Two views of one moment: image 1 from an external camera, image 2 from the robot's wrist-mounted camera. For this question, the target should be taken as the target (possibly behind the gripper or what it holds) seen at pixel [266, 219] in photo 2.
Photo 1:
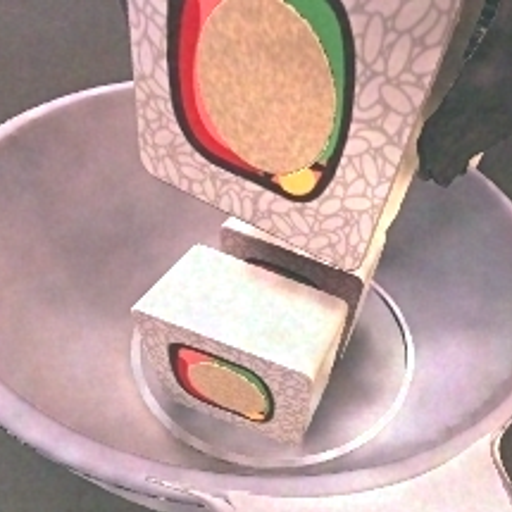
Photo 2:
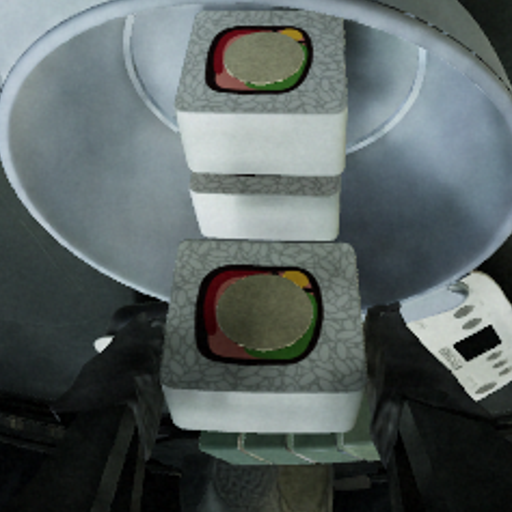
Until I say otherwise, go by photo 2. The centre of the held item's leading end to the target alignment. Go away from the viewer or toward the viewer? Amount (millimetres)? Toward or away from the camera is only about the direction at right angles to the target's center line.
Away, 15.8 mm

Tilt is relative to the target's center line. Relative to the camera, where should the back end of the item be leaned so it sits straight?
Away from the camera
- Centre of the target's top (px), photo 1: (249, 303)
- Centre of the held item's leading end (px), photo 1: (287, 252)
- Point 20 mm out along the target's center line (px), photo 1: (247, 219)
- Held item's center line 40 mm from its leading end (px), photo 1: (334, 36)
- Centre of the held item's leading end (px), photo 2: (266, 190)
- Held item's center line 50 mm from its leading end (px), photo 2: (260, 380)
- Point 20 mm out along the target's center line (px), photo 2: (260, 287)
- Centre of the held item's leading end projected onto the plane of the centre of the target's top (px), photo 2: (266, 183)
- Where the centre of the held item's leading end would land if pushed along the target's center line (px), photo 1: (287, 259)

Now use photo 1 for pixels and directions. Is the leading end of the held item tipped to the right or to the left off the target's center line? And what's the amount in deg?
Left, 7 degrees

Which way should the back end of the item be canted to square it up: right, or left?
It should be canted left.
